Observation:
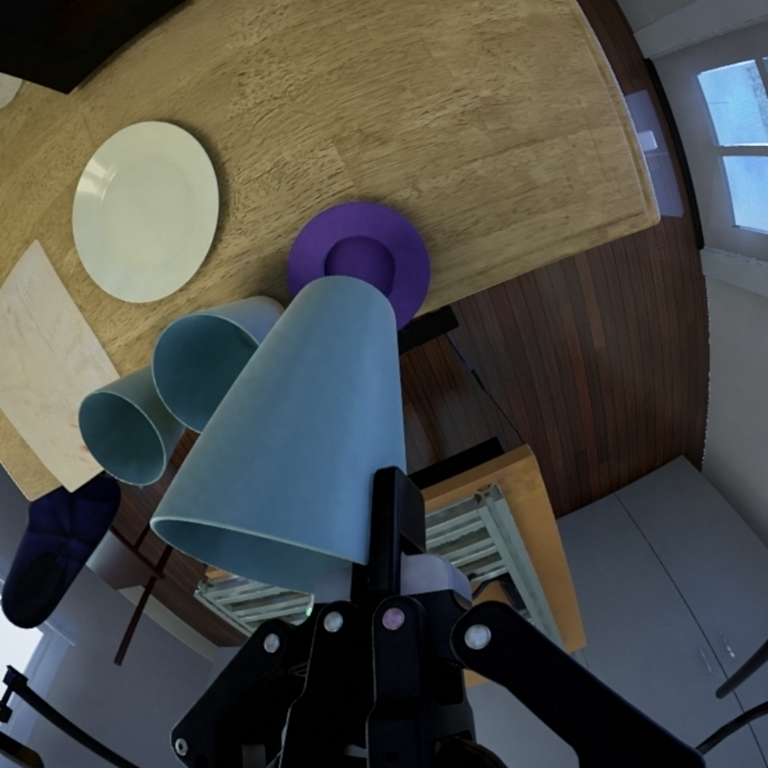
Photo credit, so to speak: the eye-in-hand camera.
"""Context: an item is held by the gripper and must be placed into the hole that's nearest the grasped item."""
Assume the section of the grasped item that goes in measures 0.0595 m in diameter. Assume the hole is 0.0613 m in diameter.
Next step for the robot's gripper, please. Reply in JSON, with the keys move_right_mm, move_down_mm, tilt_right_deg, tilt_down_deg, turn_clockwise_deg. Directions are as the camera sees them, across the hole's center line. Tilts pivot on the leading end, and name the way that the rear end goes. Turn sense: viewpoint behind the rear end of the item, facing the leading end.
{"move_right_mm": 2.3, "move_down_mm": -5.8, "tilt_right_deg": 8, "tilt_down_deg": -24, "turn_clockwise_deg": 0}
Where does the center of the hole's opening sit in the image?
(358, 273)
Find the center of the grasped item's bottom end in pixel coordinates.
(344, 316)
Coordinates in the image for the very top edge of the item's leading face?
(337, 274)
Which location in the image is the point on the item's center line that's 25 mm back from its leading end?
(334, 350)
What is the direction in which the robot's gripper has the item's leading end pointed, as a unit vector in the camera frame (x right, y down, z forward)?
[0.11, -0.75, 0.65]
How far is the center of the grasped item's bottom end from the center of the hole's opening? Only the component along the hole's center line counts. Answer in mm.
Hard to tell from nearly end-on: roughly 89 to 120 mm. A look from the side would settle it.
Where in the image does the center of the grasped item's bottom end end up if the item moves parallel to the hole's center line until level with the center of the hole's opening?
(355, 280)
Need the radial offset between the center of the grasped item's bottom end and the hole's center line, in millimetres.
6 mm
